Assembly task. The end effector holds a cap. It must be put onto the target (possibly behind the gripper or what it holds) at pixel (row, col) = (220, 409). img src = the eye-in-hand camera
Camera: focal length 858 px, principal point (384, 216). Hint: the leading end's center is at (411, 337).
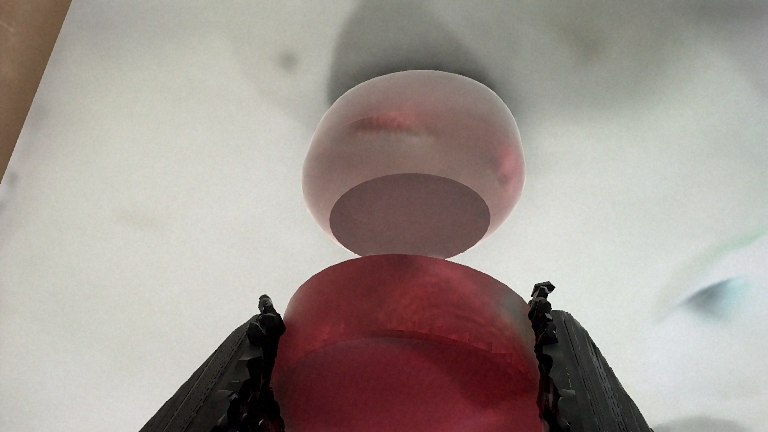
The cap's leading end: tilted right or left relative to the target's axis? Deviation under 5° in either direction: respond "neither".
neither
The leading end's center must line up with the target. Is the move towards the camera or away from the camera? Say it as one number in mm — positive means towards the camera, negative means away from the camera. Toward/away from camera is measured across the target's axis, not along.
-9.1
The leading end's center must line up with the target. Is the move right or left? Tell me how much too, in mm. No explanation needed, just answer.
1.2 mm left
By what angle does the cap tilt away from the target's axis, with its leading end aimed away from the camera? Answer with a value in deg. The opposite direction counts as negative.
-1
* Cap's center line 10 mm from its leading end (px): (406, 396)
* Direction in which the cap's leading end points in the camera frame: [0.09, -0.62, 0.78]
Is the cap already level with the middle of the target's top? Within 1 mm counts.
No
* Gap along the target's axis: 36.7 mm
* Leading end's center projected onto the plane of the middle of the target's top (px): (418, 178)
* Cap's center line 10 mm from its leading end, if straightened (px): (409, 395)
